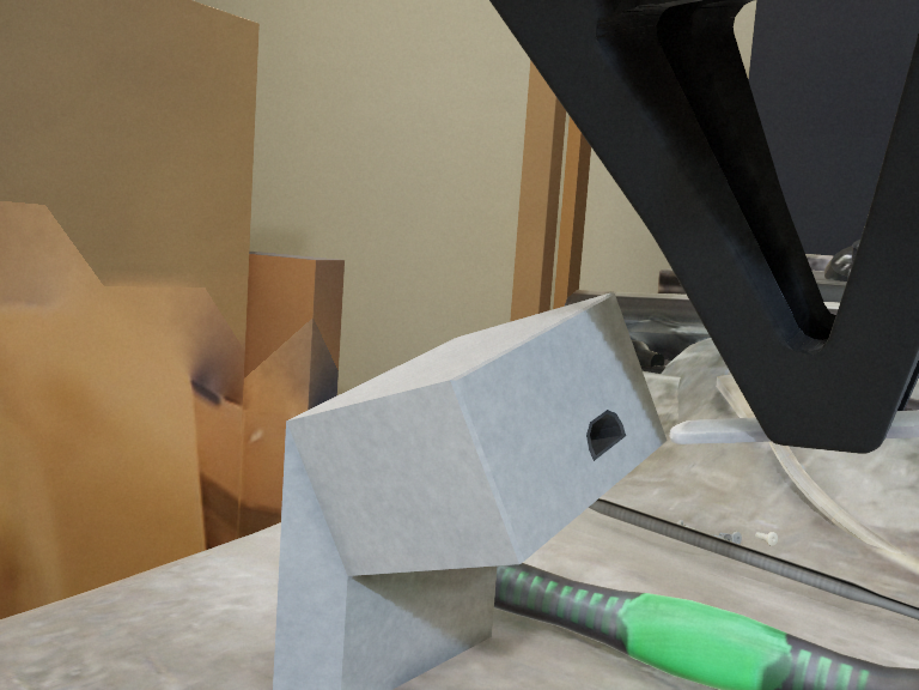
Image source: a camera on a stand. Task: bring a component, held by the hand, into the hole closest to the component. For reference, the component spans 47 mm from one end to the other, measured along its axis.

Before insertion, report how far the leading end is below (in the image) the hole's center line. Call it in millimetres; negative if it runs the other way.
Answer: +1.6
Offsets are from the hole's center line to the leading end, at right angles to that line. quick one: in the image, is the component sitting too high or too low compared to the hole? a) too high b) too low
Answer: b
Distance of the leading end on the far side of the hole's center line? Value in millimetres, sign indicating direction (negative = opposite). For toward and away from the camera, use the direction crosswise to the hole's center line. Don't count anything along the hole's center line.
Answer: +2.1
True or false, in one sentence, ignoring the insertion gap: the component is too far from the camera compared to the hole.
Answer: True, it is too far from the camera.
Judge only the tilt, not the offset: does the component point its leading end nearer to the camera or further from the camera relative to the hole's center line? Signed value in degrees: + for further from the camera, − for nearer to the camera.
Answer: -3
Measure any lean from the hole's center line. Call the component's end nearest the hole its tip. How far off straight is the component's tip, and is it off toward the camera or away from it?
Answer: 3°, toward the camera
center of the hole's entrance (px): (604, 432)
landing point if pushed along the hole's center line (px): (613, 440)
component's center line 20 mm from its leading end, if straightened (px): (794, 410)
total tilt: 7°
